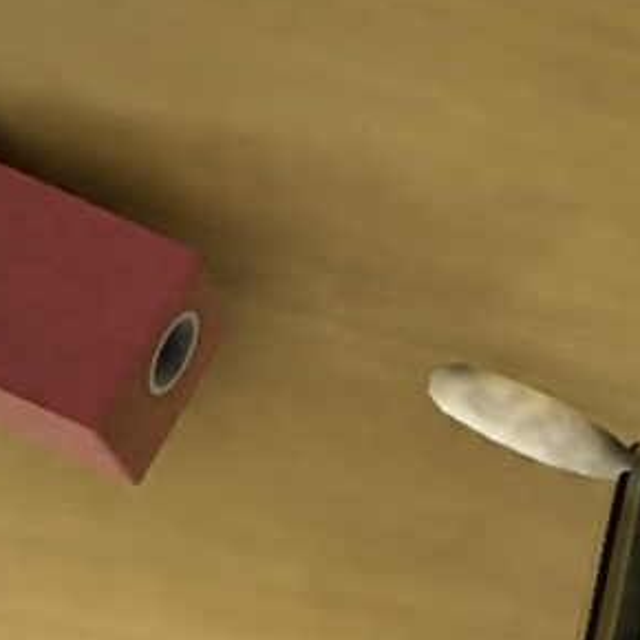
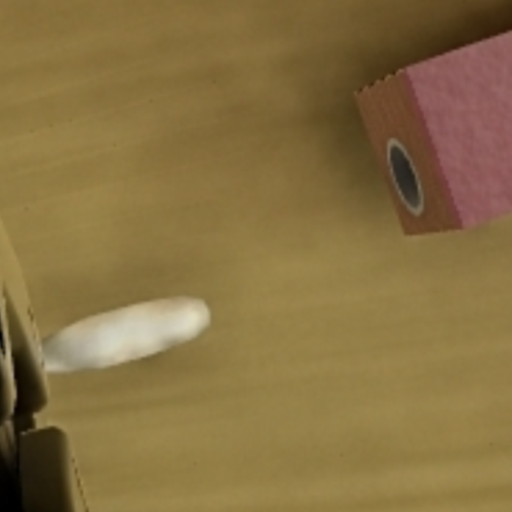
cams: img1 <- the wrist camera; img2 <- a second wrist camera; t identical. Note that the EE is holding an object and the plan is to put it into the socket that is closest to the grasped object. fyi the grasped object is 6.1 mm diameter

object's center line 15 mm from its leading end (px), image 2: [86, 345]
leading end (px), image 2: [209, 310]

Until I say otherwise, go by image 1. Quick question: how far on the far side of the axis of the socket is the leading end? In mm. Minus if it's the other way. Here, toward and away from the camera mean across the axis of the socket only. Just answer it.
-5.0

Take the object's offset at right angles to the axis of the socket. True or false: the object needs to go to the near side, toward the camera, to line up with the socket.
False

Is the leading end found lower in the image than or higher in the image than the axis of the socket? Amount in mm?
higher, 8.4 mm
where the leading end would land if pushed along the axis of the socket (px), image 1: [192, 268]

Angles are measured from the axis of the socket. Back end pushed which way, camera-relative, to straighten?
Toward the camera.

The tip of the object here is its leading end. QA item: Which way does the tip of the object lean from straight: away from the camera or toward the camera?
The tip leans 4° toward the camera.
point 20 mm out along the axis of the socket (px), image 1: [352, 433]
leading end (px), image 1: [430, 376]
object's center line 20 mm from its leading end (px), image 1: [613, 460]
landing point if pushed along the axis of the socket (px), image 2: [410, 239]
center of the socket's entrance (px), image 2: [404, 176]
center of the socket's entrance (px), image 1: [174, 353]
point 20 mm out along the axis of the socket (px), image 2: [242, 233]

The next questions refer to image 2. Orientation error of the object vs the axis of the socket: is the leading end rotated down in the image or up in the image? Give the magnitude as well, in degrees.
down, 4°

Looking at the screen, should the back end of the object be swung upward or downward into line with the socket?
downward
